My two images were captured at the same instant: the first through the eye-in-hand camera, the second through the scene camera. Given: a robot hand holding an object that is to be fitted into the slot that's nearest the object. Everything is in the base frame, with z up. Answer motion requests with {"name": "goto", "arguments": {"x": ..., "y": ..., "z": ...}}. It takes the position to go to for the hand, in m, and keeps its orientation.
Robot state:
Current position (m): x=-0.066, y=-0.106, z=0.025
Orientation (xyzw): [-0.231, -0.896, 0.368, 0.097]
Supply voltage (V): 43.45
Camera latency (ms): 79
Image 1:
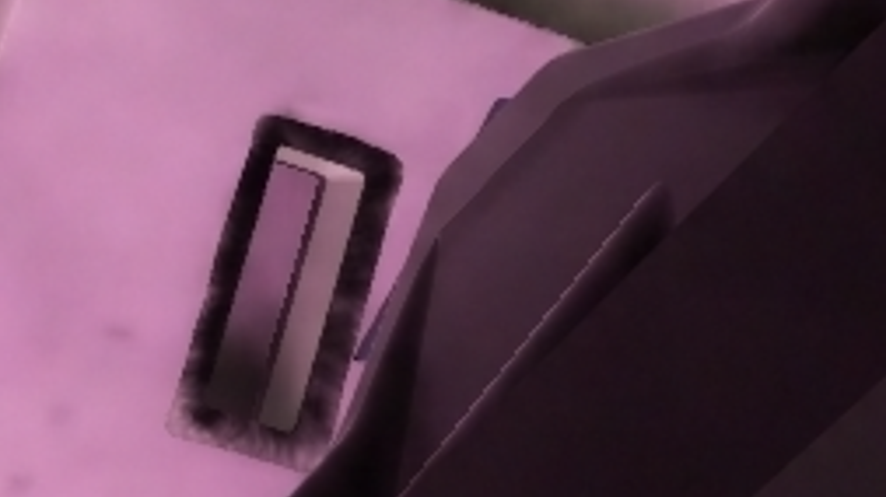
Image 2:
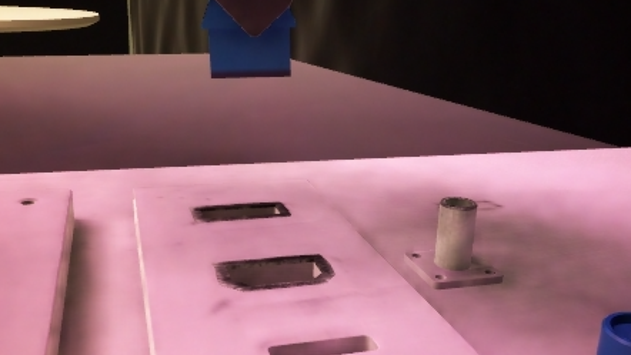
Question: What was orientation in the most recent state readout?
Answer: [-0.231, -0.896, 0.368, 0.097]
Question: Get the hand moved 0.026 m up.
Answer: {"name": "goto", "arguments": {"x": -0.066, "y": -0.106, "z": 0.051}}
